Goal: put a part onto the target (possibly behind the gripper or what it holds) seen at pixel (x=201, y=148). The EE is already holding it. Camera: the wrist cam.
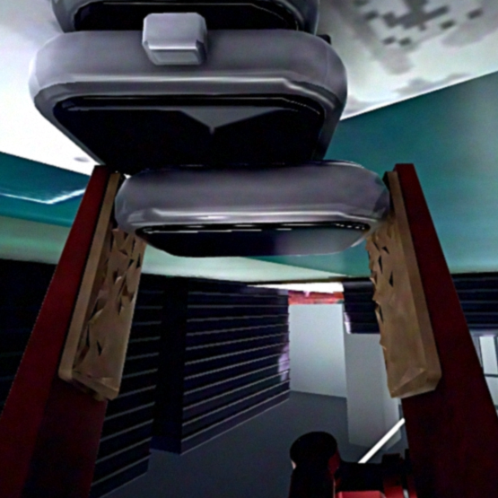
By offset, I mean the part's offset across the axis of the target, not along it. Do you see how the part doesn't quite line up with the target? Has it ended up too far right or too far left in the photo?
It's ended up too far right.
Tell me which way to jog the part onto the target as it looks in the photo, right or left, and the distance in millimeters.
Left, 10.8 millimeters
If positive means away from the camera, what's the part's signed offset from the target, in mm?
+13.2 mm
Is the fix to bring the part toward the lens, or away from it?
Toward the lens, 13.2 mm.
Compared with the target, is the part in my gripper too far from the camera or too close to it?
It's too far from the camera.
